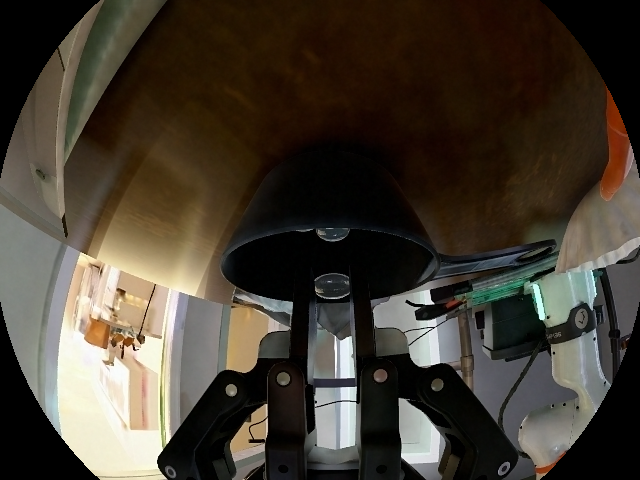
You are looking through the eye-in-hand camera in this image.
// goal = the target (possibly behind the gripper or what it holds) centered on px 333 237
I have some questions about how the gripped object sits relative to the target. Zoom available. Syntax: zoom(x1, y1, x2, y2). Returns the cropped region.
zoom(270, 190, 400, 320)
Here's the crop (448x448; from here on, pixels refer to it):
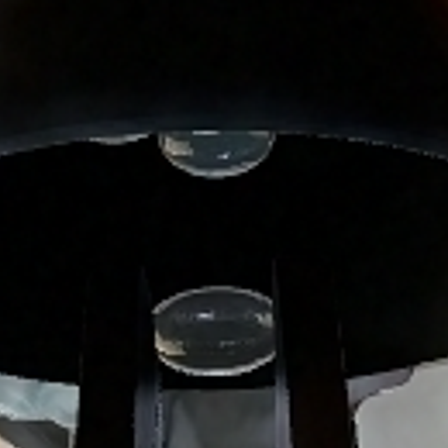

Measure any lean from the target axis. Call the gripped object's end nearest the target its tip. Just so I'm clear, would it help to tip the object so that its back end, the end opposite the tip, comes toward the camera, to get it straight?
No

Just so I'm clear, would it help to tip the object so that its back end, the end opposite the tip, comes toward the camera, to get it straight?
No

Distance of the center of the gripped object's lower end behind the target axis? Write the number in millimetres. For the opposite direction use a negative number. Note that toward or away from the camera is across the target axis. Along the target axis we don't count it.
-8

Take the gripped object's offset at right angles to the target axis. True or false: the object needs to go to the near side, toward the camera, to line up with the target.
False

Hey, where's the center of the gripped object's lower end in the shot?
[215, 306]

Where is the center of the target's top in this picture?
[217, 165]

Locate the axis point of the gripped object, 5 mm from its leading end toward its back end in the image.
[217, 341]

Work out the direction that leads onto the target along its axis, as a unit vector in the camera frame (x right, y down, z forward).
[0.00, -0.88, 0.47]

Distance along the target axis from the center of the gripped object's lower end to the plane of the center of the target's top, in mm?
26 mm

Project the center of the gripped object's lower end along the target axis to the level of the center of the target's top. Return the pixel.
[212, 139]

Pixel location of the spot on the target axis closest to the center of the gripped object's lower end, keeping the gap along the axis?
[220, 323]
